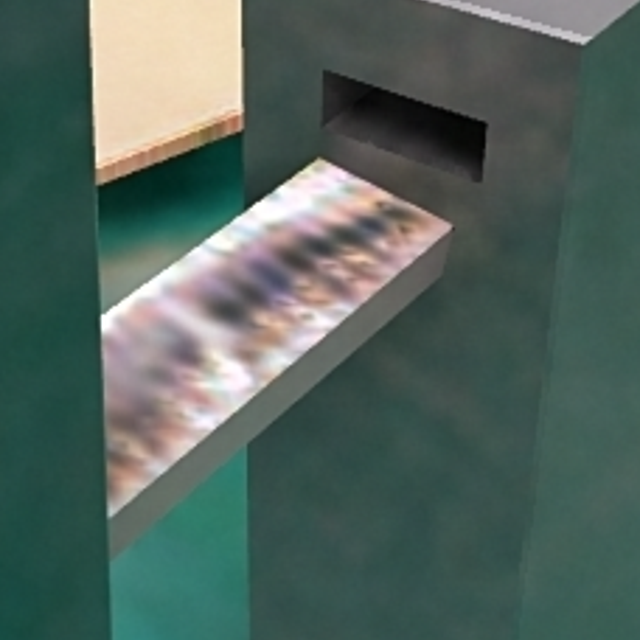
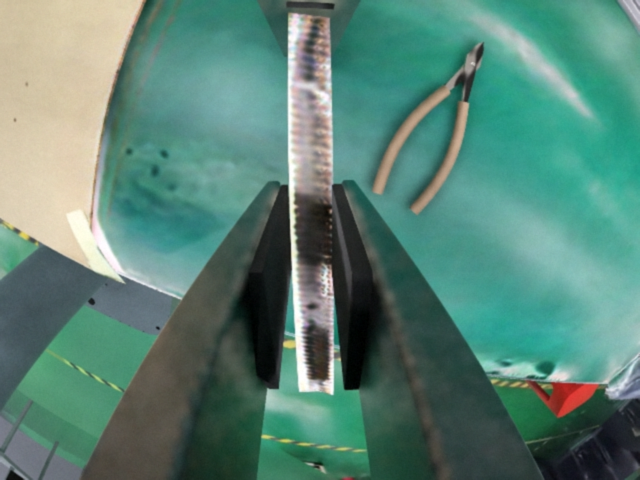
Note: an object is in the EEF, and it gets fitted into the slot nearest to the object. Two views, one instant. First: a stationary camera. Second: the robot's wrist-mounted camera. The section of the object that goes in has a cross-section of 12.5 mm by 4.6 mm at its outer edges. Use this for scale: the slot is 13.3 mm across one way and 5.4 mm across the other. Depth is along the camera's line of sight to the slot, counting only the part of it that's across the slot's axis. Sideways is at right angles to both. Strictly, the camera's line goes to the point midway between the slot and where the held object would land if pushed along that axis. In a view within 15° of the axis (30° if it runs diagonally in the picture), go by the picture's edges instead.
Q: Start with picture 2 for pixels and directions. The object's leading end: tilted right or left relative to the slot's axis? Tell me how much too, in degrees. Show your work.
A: Leading end at [308, 15]
50 mm back along its center line: [309, 176]
If it were straight, that would be at [299, 173]
The difference has a component of 9.2 px right
At about 3.27 px/mm, that's 9.2 / 3.27 = 2.8 mm
Its tail end leans asin(2.8 / 50) = 3° that way, so its leading end points left
Answer: 3 degrees left

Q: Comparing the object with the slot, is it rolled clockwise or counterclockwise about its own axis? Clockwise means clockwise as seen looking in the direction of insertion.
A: Clockwise

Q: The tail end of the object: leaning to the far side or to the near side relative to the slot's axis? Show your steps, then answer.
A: If it were straight, the object would be seen about 72° from end-on
It's seen about 66° from end-on
Its tail end leans 72 - 66 = 6° to the near side, so its leading end points to the far side
Answer: Near side

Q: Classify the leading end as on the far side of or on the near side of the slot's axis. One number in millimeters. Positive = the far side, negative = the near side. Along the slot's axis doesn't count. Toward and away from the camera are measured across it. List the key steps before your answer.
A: Picture 2: leading end at [308, 15], slot at [309, 5]
Picture 1: leading end at [385, 211], slot at [400, 125]
Let g be the gap along the axis, d the offset away from picture 2's camera, and s the offset to the right in picture 2
s ≈ -0.2 mm
In picture 2 it looks 3.4 mm out along the axis: 0.94 g + 0.34 d = 3.4
In picture 1 it looks 4.4 mm across the axis (down is positive): 0.61 d + 0.8 s = 4.4
Solving: g = 0.9 mm, d = 7.5 mm
Answer: 7.5

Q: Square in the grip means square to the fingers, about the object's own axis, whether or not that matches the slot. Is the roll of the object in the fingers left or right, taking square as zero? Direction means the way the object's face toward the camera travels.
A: Right

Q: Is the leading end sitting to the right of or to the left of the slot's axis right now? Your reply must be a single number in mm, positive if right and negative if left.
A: -0.2
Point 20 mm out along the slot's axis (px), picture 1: [225, 260]
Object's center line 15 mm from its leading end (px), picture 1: [270, 299]
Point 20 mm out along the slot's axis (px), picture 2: [305, 71]
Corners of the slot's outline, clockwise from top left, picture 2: [284, 1], [335, 3], [333, 9], [286, 7]
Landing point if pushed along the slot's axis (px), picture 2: [308, 12]
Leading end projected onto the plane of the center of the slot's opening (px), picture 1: [392, 205]

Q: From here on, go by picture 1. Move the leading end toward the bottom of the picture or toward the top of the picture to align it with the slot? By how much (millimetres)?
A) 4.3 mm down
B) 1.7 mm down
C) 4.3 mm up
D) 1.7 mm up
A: C

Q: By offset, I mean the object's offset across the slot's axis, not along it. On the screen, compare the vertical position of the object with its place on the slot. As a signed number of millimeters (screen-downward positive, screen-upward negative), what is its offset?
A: +4.3 mm
